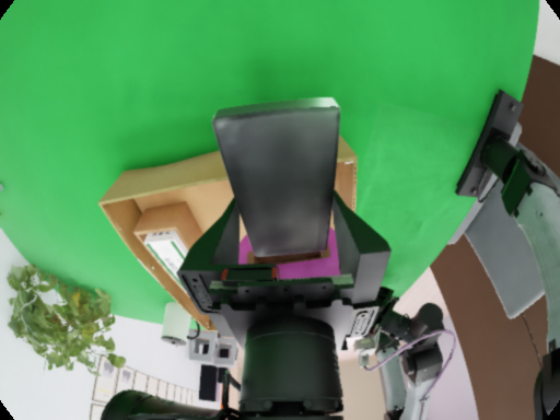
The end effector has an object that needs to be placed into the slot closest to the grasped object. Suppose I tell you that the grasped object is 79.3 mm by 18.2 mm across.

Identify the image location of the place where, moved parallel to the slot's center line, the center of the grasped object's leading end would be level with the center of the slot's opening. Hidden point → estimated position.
x=292, y=257

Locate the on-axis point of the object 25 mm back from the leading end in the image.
x=289, y=235

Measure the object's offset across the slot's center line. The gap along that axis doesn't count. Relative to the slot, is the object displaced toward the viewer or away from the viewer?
Toward the viewer

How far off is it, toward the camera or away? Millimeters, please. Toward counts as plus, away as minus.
+5.8 mm

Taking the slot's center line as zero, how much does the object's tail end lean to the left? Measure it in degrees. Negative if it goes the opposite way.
-2

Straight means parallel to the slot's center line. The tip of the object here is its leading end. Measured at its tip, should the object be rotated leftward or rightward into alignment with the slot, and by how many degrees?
Rightward, 2°

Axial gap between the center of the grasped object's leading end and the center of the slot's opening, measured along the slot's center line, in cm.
1.85 cm

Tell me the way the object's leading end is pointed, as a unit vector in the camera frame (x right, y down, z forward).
[0.09, 0.65, 0.75]

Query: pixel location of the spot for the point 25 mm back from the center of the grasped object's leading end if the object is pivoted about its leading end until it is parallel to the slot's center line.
x=287, y=233

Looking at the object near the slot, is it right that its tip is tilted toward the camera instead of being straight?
No

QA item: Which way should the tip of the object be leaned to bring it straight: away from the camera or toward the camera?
The tip should be leaned 7° toward the camera.

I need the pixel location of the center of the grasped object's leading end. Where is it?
x=290, y=248

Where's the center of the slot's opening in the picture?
x=288, y=254
